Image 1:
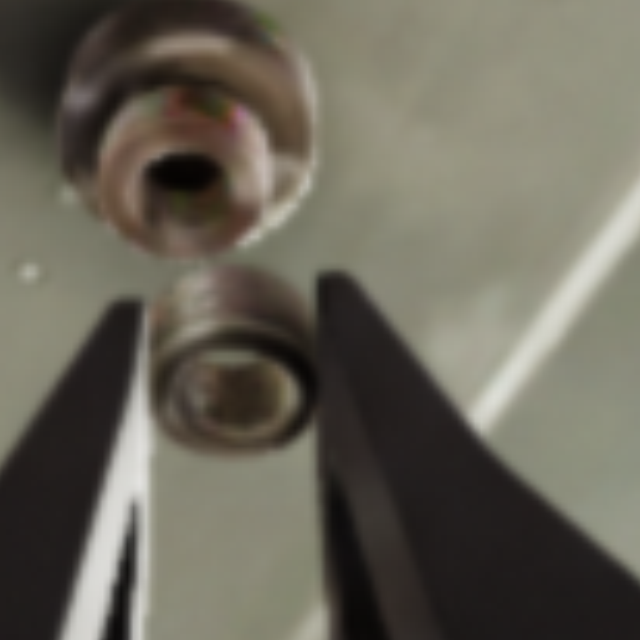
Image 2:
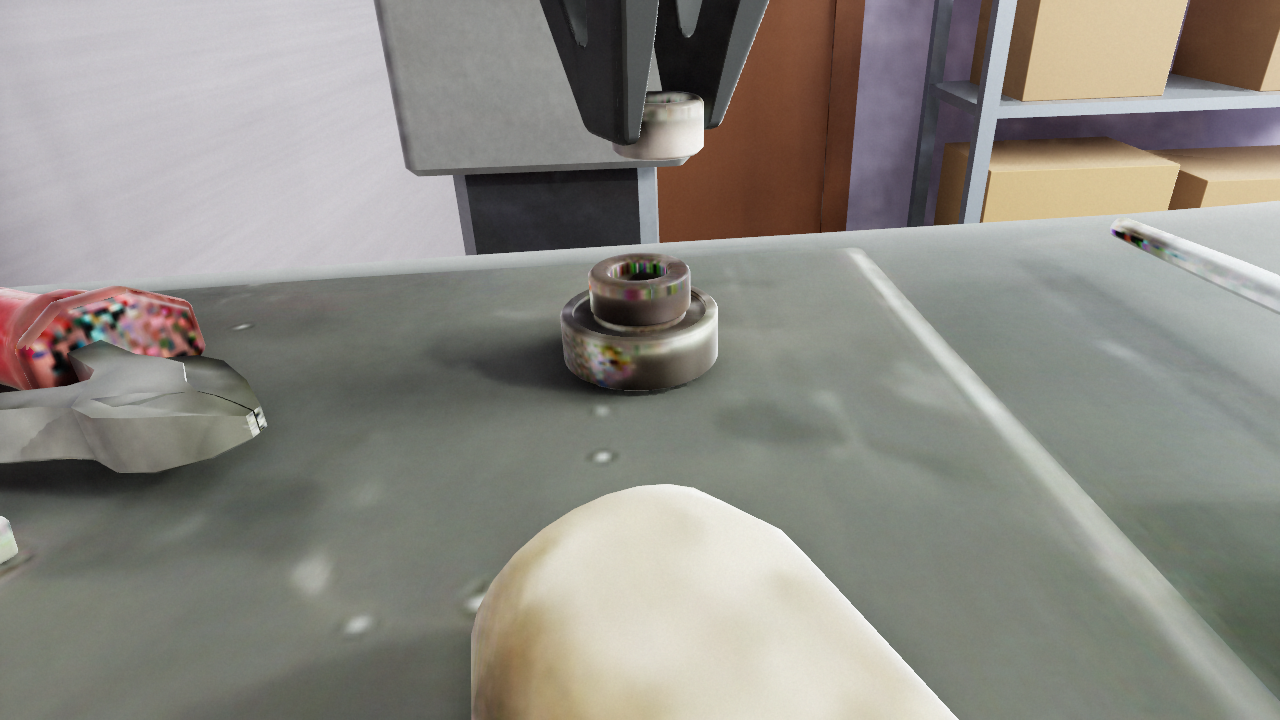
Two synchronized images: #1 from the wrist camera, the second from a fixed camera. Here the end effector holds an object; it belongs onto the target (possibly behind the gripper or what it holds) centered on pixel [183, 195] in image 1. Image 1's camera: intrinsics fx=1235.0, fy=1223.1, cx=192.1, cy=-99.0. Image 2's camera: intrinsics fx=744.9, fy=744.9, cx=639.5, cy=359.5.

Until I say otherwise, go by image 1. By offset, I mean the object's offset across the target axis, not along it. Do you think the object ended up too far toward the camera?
Yes
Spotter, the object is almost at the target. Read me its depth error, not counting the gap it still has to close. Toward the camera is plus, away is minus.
+0.7 mm
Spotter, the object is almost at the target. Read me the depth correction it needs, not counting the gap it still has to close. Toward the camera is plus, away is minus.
-0.7 mm
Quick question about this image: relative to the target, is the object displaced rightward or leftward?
It's displaced rightward.
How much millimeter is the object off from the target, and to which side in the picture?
5.1 mm to the right
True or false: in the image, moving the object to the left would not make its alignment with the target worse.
True
